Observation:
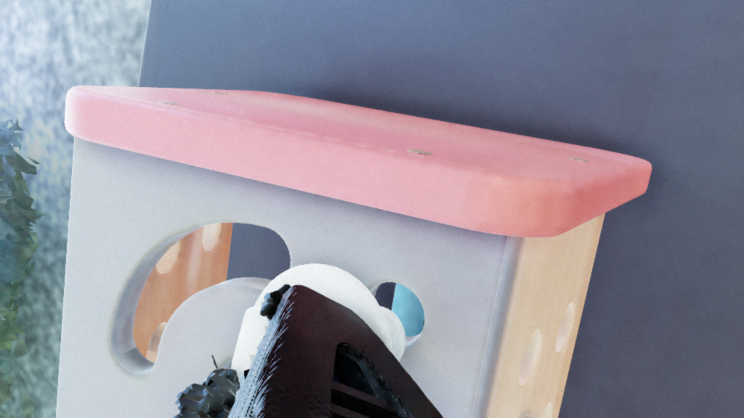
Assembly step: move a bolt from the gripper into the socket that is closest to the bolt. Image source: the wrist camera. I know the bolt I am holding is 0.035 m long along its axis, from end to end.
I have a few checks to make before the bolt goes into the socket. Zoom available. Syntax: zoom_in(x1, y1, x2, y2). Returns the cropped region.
zoom_in(320, 238, 500, 418)
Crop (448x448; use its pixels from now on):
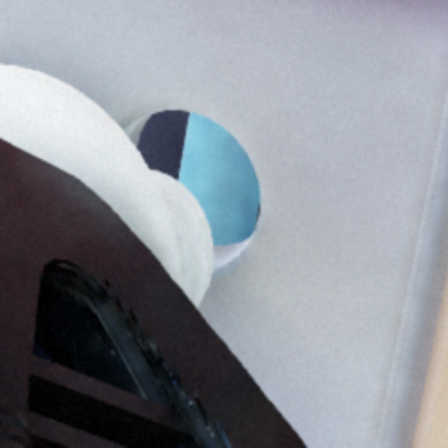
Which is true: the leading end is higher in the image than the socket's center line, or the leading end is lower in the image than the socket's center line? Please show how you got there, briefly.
Leading end at (155,247), socket at (178,193)
Gap along the axis ≈ 5.8 mm
Pushed straight in, it lands at (178,228)
Its miss has a component of 35.0 px down in the image
Scale that way ≈ 10.48 px/mm
Offset = 35.0 / 10.48 = 3.3 mm
So: Lower
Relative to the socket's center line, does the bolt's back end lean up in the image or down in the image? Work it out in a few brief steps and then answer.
Leading end at (155,247)
10 mm back along its center line: (92,260)
If it were straight, that would be at (111,284)
The difference has a component of 20.1 px up in the image
At about 11.48 px/mm, that's 20.1 / 11.48 = 1.8 mm
Its back end leans asin(1.8 / 10) = 10° that way, so its leading end points down in the image
So: Up
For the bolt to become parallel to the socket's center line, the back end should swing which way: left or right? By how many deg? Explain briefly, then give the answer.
Leading end at (155,247)
10 mm back along its center line: (92,260)
If it were straight, that would be at (111,284)
The difference has a component of 20.2 px left
At about 11.06 px/mm, that's 20.2 / 11.06 = 1.8 mm
Its back end leans asin(1.8 / 10) = 10° that way, so its leading end points right
So: 10° right
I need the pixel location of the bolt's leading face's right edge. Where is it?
(222,259)
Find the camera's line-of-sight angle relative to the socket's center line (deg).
27
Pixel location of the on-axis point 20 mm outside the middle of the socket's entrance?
(90,261)
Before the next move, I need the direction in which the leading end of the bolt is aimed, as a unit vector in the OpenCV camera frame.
[0.54, 0.06, 0.84]
